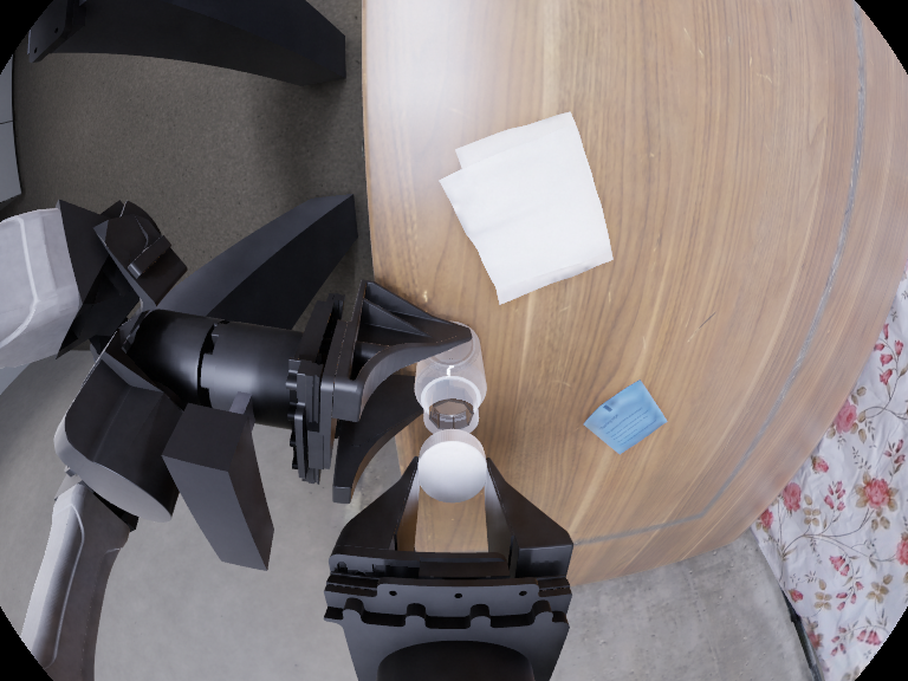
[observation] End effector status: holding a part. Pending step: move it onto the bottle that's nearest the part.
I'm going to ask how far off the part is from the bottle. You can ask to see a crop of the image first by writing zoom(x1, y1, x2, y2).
zoom(400, 380, 530, 510)
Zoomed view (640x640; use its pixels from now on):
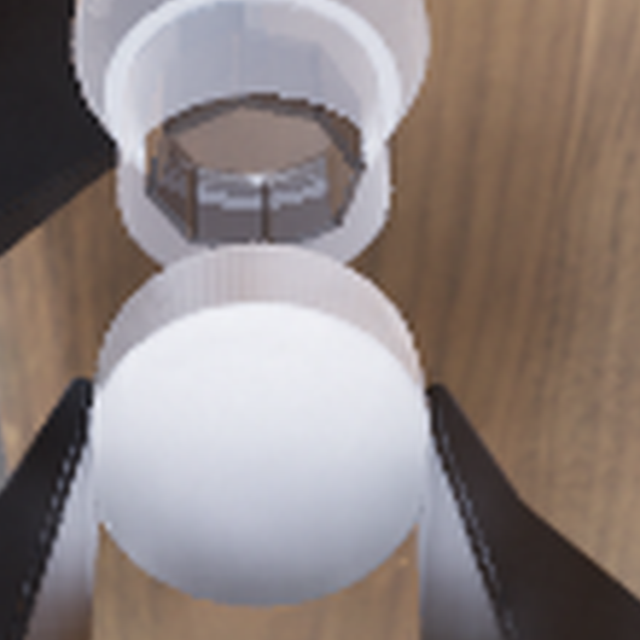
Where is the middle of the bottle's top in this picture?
[255, 181]
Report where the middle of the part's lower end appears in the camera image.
[258, 392]
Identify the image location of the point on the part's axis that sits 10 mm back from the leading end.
[258, 431]
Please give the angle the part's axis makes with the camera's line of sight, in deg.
25
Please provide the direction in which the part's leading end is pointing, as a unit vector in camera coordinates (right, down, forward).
[-0.01, -0.11, 0.99]
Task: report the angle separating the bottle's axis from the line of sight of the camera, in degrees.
44
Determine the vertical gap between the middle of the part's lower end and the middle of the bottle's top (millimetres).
21.7
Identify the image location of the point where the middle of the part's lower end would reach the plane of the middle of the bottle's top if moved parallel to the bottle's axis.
[253, 256]
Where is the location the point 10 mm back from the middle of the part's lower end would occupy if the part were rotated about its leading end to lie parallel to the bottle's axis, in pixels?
[260, 461]
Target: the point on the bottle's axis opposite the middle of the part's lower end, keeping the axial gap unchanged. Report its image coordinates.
[259, 318]
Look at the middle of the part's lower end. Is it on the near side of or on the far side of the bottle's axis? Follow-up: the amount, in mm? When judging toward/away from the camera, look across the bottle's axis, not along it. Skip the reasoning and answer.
12.8 mm to the far side
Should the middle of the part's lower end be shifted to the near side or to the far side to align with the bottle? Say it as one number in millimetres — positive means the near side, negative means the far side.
12.8
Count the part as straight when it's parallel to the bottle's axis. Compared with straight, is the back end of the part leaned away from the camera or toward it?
Toward the camera
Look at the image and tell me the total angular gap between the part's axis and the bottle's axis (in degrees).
26
